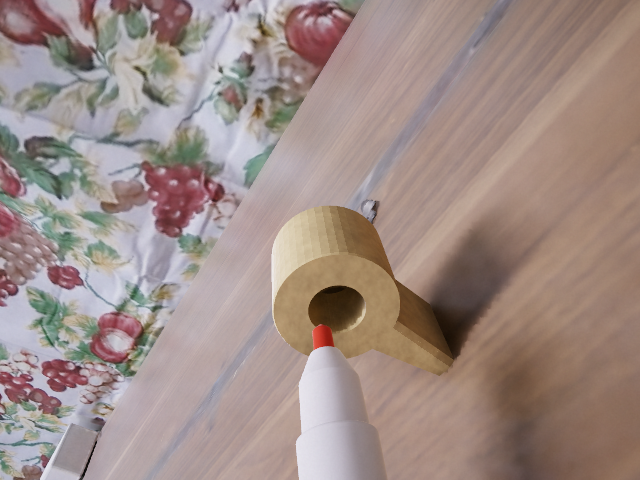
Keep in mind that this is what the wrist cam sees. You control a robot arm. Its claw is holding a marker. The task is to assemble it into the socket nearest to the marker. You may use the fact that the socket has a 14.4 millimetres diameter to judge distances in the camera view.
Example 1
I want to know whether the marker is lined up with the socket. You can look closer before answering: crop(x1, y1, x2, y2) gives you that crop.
crop(130, 160, 450, 480)
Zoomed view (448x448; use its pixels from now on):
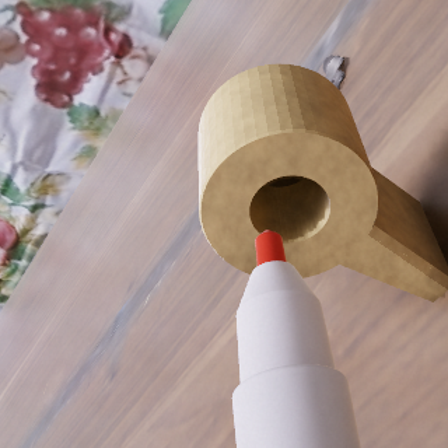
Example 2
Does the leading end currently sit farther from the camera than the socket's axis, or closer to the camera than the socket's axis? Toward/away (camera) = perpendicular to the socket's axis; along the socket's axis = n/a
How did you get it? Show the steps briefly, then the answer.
Leading end at (267, 229), socket at (290, 210)
Gap along the axis ≈ 9.6 mm
Pushed straight in, it lands at (262, 196)
Its miss has a component of 17.7 px closer to the camera
Scale that way ≈ 4.72 px/mm
Offset = 17.7 / 4.72 = 3.8 mm
So: Closer
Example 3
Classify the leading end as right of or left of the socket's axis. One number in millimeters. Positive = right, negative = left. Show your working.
Leading end at (267, 229), socket at (290, 210)
Gap along the axis ≈ 9.6 mm
Pushed straight in, it lands at (262, 196)
Its miss has a component of 25.0 px left
Scale that way ≈ 5.7 px/mm
Offset = 25.0 / 5.7 = 4.4 mm
So: -4.4
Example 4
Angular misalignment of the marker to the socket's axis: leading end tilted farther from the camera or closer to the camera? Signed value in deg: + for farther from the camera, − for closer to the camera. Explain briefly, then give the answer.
If it were straight, the marker would be seen about 36° from end-on
It's seen about 56° from end-on
Its back end leans 56 - 36 = 20° farther from the camera, so its leading end points closer to the camera
So: -20
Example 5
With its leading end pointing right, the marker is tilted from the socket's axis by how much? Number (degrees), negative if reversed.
0
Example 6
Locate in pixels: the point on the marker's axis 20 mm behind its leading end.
(283, 342)
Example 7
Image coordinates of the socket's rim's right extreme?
(330, 203)
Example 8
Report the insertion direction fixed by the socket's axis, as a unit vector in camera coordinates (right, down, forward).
[-0.08, -0.47, 0.88]
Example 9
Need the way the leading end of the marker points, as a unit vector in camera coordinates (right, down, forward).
[-0.12, -0.73, 0.67]
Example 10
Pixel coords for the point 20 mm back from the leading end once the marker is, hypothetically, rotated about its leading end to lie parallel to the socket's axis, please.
(278, 313)
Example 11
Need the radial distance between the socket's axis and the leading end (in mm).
5.8
